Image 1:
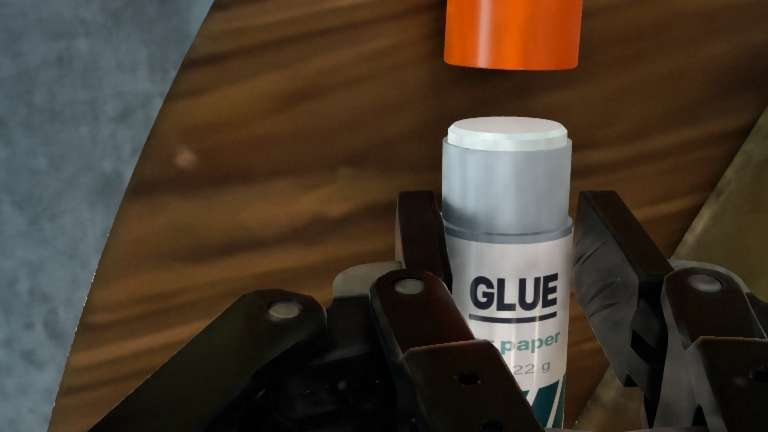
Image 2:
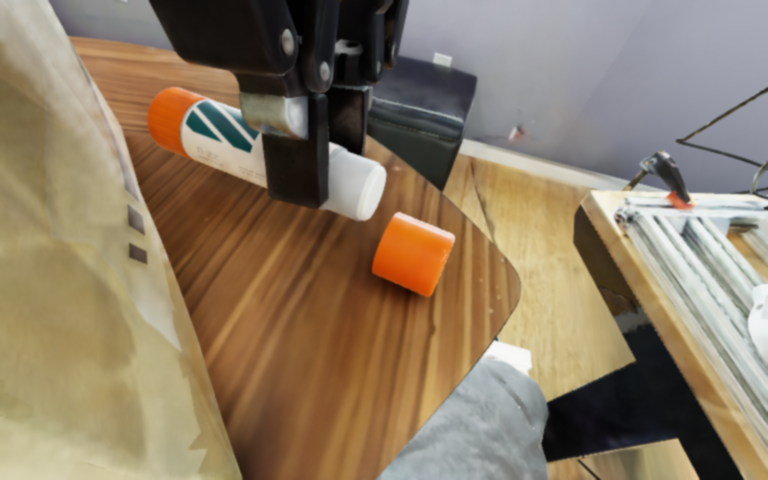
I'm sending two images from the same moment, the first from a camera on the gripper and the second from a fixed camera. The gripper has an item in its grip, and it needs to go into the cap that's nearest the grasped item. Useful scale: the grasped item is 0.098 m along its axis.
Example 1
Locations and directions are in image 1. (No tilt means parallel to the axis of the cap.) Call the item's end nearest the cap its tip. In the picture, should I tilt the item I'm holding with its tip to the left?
No
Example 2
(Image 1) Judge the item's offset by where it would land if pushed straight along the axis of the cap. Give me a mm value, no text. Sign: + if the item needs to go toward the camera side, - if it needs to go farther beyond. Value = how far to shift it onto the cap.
-17.3
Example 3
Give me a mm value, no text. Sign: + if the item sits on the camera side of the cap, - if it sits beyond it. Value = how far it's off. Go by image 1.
17.3
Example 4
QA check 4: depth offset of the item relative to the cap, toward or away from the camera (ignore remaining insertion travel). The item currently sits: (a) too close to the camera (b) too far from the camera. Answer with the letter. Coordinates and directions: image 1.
a
